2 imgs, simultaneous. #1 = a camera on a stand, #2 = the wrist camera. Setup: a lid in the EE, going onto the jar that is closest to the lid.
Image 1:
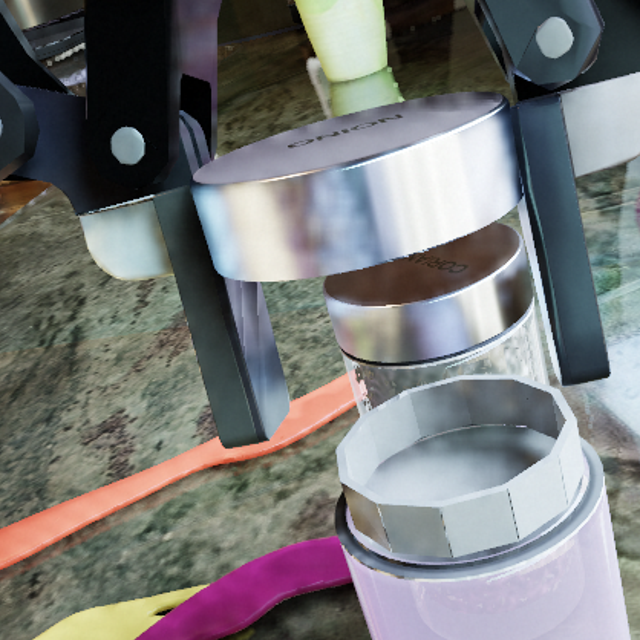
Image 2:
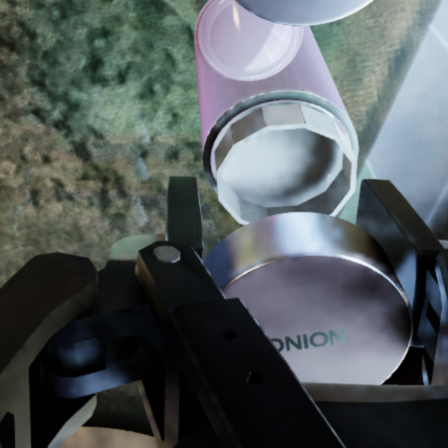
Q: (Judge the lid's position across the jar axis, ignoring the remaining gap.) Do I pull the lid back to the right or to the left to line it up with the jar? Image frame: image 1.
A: right
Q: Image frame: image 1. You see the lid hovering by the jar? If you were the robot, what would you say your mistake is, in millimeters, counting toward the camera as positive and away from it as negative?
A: +0.8 mm
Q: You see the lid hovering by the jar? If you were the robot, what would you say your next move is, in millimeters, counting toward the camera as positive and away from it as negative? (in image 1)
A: -0.8 mm
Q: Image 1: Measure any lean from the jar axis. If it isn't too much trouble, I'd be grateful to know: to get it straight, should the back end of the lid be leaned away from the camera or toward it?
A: Toward
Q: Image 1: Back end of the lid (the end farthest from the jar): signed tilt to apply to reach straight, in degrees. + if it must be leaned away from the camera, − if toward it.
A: -6°
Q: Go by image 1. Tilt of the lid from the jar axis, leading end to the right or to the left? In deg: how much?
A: Left, 1°
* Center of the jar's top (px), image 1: (451, 434)
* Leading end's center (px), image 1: (367, 225)
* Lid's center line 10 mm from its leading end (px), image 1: (349, 153)
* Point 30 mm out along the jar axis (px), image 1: (407, 256)
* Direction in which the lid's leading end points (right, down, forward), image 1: [0.24, 0.89, 0.39]
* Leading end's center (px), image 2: (292, 293)
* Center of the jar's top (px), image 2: (286, 181)
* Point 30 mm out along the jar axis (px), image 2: (307, 268)
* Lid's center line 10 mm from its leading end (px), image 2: (301, 329)
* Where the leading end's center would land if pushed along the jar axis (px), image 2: (269, 184)
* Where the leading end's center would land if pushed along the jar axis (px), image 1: (424, 443)
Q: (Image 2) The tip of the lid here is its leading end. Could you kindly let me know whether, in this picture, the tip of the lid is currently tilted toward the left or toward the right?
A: The tip is tilted toward the left.
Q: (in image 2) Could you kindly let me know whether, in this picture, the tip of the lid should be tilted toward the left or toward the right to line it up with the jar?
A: The tip should be tilted toward the right.
